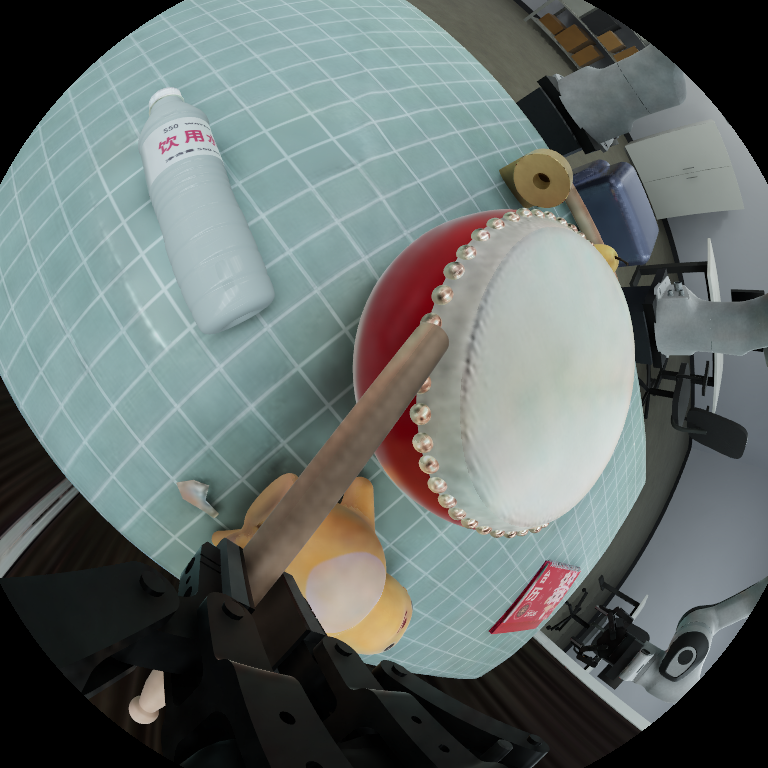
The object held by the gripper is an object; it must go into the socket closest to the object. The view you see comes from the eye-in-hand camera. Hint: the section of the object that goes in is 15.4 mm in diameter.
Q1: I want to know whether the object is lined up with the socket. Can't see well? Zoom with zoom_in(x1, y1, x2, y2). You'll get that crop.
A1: zoom_in(280, 60, 670, 450)
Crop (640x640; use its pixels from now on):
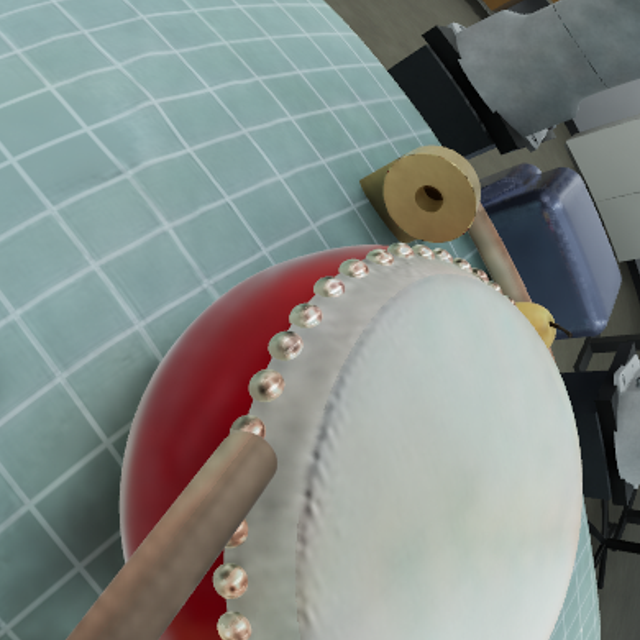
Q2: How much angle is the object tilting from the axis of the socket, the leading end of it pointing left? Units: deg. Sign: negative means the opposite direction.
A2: -1
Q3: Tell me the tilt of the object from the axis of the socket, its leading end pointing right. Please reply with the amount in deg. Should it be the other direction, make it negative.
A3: 1
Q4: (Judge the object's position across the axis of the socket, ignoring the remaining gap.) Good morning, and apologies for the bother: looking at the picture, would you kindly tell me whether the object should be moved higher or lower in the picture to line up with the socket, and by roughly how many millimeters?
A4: Higher, by 5 mm
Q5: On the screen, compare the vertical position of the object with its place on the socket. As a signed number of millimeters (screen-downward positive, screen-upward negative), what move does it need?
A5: -5 mm
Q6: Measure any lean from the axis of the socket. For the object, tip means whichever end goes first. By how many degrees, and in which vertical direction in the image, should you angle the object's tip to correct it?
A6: 3° down
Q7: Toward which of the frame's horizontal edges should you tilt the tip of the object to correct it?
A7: Toward the bottom edge
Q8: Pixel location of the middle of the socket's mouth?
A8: (428, 199)
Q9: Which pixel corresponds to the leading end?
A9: (257, 447)
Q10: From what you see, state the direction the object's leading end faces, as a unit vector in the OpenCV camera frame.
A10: [0.57, -0.74, 0.36]
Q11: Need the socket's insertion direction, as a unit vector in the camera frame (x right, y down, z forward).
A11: [0.55, -0.73, 0.41]
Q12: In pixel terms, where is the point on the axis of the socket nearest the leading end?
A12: (256, 434)
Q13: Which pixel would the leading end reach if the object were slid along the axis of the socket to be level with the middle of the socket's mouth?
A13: (428, 205)
